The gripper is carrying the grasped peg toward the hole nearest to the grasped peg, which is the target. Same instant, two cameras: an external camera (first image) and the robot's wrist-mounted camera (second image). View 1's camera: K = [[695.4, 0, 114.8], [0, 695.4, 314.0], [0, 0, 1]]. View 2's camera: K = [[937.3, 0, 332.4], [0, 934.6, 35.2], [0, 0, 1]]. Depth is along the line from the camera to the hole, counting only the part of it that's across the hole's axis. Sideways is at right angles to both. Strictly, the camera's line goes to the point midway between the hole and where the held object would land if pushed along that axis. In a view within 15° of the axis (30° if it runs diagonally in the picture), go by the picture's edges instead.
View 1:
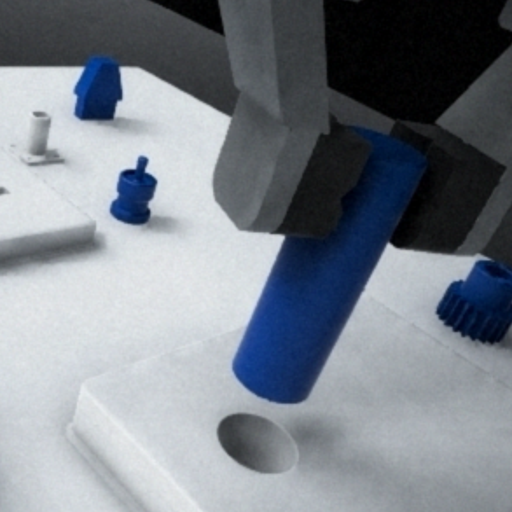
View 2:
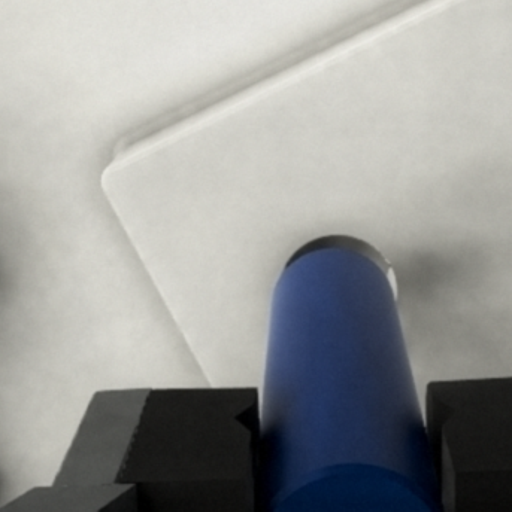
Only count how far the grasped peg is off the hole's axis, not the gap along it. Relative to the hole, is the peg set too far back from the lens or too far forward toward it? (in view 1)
Too far back from the lens, 3 mm.
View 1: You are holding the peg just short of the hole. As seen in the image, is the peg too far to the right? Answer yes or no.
No
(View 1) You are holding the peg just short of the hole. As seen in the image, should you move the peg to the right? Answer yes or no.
Yes
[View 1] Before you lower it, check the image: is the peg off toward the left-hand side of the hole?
Yes
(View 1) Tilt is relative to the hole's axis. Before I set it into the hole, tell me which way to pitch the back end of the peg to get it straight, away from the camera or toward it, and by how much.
Toward the camera by 2°
